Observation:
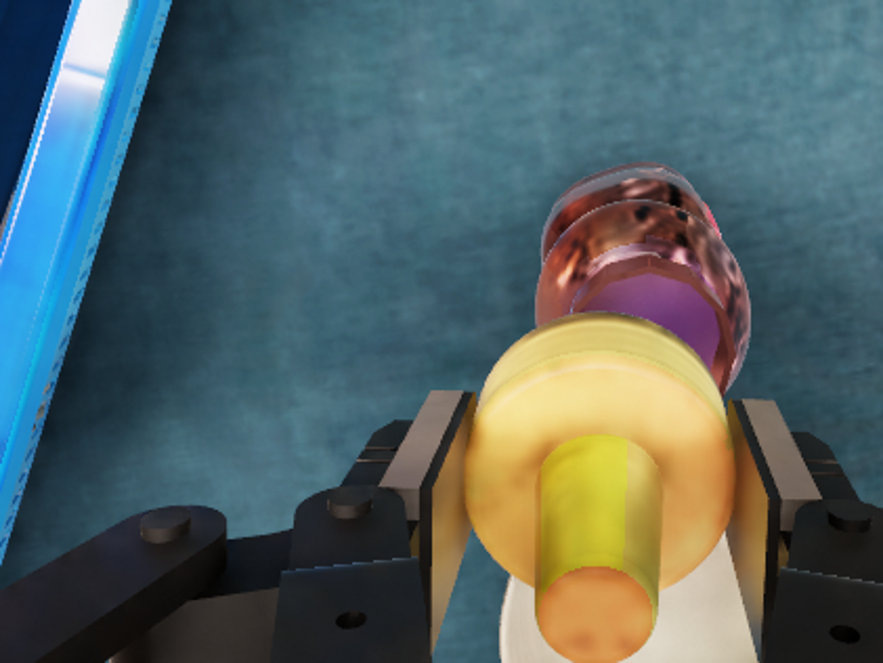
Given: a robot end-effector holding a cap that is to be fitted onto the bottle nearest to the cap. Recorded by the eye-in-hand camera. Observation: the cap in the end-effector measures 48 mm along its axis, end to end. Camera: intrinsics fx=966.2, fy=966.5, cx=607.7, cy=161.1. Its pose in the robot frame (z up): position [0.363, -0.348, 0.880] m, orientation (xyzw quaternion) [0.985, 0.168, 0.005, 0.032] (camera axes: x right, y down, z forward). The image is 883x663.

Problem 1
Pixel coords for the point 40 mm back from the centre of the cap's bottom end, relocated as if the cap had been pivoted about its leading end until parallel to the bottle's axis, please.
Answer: [598, 532]
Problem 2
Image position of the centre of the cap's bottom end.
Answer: [601, 424]
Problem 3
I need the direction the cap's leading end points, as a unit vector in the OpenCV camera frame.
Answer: [0.01, -0.21, 0.98]
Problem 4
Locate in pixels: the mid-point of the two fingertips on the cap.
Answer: [600, 468]
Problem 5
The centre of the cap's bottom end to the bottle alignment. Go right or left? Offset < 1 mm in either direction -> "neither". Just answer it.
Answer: Right
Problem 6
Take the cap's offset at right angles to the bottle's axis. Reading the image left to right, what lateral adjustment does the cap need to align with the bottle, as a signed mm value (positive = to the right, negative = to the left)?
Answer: +9.4 mm
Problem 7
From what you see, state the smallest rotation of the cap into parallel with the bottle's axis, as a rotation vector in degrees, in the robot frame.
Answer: [-8, -3, 0]
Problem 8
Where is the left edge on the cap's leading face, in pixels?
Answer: [478, 430]
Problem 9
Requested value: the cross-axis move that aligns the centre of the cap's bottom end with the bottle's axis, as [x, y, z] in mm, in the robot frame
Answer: [7.8, 5.5, 0.0]
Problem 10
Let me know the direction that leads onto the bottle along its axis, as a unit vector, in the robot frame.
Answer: [0.00, 0.00, -1.00]
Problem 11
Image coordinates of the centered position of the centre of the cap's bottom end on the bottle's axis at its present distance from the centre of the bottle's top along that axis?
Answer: [656, 408]
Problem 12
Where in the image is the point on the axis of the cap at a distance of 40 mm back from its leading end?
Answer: [597, 576]
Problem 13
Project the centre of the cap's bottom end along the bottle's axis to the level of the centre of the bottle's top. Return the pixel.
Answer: [602, 365]
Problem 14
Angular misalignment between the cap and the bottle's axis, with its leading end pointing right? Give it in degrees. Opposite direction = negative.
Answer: 0.7
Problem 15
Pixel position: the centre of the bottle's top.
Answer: [648, 352]
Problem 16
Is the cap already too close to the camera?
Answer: No
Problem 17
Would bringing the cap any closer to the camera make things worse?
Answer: No
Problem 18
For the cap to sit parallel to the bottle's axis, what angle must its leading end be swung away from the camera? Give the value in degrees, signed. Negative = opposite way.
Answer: 8.4
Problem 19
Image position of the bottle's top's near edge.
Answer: [643, 267]
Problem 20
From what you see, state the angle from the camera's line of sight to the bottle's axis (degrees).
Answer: 15.1°
